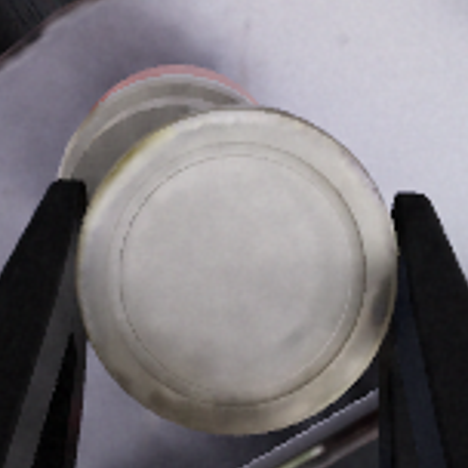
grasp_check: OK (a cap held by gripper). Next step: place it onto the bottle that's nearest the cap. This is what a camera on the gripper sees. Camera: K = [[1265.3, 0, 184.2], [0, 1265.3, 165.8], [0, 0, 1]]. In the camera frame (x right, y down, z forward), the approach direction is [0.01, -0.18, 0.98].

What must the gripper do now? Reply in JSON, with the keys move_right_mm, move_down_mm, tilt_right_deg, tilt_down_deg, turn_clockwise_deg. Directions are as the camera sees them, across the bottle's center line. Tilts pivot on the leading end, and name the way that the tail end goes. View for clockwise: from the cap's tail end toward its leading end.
{"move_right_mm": -6.6, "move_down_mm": -3.2, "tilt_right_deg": 3, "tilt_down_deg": 5, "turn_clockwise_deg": 0}

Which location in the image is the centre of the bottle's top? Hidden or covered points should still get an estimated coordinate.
[174, 218]

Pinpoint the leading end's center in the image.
[236, 257]

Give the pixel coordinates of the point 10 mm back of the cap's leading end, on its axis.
[234, 274]

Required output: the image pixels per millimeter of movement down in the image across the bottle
9.1

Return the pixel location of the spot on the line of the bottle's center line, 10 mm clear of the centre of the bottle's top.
[172, 240]

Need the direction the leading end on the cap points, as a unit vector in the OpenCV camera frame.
[0.06, -0.10, 0.99]

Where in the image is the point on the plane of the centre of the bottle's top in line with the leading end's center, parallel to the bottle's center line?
[235, 248]
